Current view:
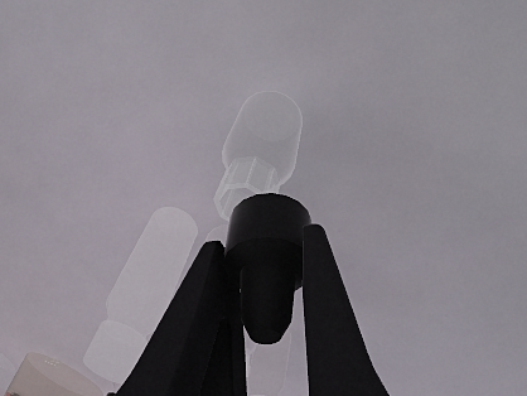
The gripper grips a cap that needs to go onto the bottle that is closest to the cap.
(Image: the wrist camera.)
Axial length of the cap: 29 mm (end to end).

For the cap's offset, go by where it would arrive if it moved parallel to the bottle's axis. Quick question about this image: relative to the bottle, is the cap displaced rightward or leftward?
It's displaced rightward.

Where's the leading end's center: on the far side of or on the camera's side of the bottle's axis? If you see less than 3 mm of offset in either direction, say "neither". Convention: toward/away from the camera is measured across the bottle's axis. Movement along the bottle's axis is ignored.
neither

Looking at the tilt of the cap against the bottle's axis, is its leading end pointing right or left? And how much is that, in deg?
Left, 5.9 degrees

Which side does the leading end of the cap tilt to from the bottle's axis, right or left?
Left

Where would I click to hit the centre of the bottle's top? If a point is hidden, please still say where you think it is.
[242, 206]

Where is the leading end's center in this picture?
[270, 224]

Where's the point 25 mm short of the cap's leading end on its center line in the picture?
[264, 318]

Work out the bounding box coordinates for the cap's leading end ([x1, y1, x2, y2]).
[230, 193, 311, 251]

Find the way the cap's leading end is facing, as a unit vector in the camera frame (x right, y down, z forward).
[0.04, -0.53, 0.85]

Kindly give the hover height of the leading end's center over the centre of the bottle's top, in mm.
2.6 mm

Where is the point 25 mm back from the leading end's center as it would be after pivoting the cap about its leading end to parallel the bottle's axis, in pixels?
[250, 316]

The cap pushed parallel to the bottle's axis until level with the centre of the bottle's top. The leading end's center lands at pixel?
[272, 216]

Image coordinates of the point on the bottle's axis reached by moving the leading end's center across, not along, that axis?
[240, 214]
